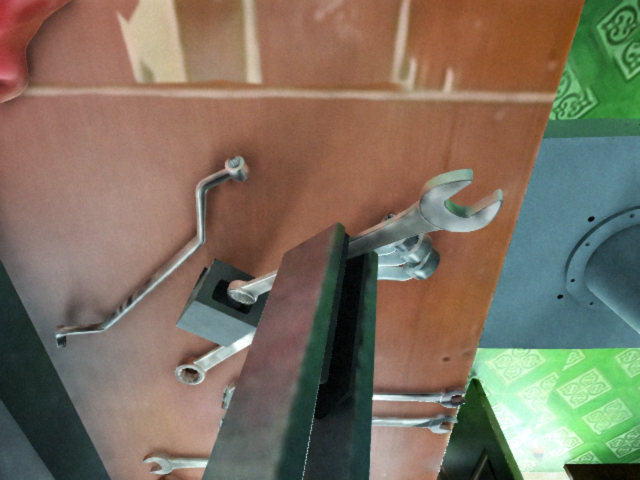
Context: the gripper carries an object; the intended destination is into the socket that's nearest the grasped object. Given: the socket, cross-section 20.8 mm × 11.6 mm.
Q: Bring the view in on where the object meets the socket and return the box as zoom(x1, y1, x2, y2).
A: zoom(180, 220, 280, 320)
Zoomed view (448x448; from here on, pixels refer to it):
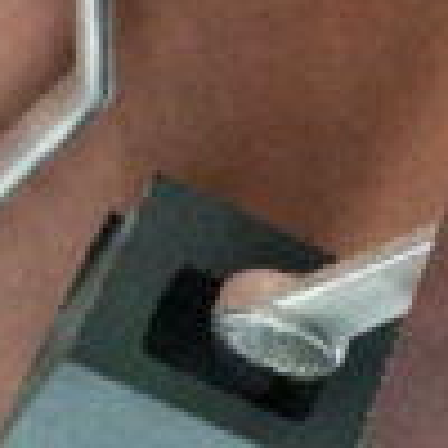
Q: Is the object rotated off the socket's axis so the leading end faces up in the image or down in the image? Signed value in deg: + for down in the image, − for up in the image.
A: -2
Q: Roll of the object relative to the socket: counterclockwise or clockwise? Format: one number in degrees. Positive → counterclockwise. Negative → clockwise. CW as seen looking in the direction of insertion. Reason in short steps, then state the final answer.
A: Across its leading end, its midline runs from (214, 321) to (280, 357)
Matched to the socket, that would run from (214, 320) to (280, 358)
So it's rolled about 1° counterclockwise
Answer: 1
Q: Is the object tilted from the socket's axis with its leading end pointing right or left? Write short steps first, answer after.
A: Leading end at (247, 339)
30 mm back along its center line: (398, 276)
If it were straight, that would be at (336, 253)
The difference has a component of 66.4 px right
At about 9.77 px/mm, that's 66.4 / 9.77 = 6.8 mm
Its back end leans asin(6.8 / 30) = 13° that way, so its leading end points left
Answer: Left
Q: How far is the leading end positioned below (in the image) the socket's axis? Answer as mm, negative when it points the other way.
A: -0.1
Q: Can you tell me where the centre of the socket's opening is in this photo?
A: (242, 344)
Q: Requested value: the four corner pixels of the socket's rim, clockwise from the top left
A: (178, 260), (342, 337), (306, 428), (134, 350)
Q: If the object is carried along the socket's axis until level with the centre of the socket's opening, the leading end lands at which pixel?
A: (243, 343)
